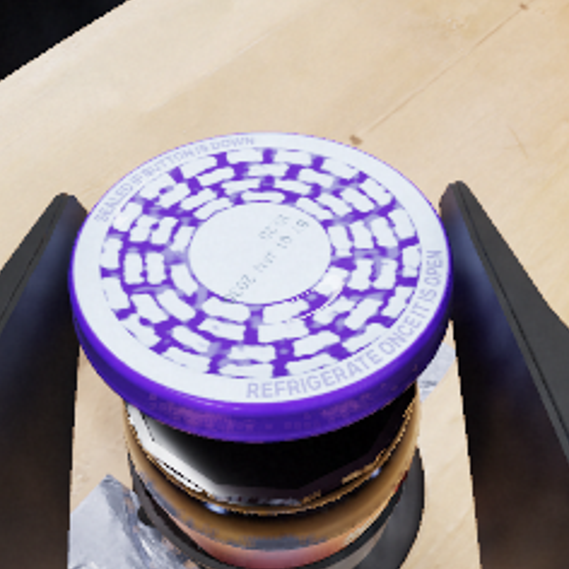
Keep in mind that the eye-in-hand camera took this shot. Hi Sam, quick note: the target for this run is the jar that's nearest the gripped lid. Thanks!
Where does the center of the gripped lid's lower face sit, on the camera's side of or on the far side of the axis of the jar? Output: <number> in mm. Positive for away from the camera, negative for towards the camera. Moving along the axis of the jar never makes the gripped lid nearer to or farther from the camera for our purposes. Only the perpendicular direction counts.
5.5
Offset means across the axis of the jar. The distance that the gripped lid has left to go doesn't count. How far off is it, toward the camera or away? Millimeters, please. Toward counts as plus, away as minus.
-5.5 mm
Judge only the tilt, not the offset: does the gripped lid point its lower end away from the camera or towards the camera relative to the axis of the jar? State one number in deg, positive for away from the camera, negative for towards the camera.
-16.1
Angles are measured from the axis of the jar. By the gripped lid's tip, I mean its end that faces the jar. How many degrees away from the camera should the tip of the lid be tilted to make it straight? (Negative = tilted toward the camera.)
16.1°
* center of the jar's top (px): (266, 349)
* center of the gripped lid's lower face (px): (261, 278)
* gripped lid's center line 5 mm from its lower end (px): (260, 258)
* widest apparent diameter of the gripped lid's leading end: 379 px
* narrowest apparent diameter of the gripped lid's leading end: 283 px
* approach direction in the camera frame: [-0.03, 0.56, 0.82]
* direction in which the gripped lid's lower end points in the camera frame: [-0.02, 0.77, 0.64]
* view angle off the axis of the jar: 21.3°
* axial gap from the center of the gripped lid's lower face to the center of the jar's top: 20.2 mm
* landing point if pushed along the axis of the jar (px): (265, 324)
